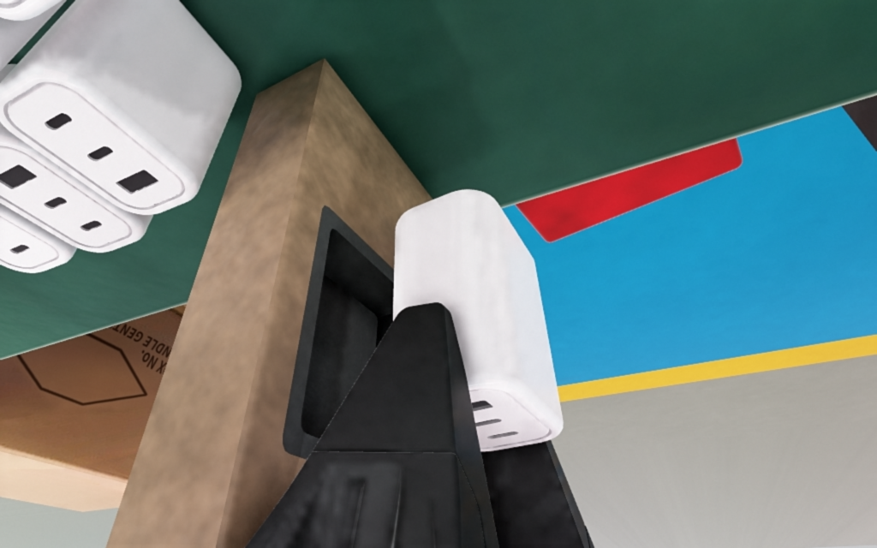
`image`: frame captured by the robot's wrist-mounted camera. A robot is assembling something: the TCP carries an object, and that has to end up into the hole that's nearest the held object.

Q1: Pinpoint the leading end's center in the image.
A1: [424, 338]

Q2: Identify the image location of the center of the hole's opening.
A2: [373, 352]

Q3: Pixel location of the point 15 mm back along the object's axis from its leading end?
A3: [475, 324]

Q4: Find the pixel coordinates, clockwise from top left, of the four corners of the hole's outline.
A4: [331, 225], [418, 305], [414, 476], [299, 430]

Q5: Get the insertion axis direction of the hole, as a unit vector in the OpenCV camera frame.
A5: [-0.89, 0.26, 0.38]

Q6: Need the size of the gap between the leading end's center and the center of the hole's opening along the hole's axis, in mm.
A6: 15.2

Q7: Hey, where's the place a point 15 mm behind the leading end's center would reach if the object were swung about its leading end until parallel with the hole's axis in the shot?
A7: [476, 325]

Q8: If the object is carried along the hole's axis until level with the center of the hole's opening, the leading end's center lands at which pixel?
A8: [377, 350]

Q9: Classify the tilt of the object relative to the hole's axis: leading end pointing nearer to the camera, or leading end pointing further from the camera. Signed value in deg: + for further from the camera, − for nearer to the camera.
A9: 0

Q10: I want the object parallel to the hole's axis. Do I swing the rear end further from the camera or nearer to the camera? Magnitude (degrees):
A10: 0°

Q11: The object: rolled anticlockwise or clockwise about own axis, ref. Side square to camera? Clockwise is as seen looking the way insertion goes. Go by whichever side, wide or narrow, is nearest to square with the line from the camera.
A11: Clockwise

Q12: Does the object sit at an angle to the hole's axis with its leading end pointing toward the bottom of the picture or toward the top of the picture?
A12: Down

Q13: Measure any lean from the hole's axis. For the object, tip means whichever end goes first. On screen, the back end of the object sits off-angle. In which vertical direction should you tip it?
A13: Down

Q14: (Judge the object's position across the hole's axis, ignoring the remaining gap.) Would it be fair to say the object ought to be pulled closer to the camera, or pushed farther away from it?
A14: pulled

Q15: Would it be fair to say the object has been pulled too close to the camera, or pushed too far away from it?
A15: pushed

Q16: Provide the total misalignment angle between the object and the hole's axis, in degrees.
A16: 2
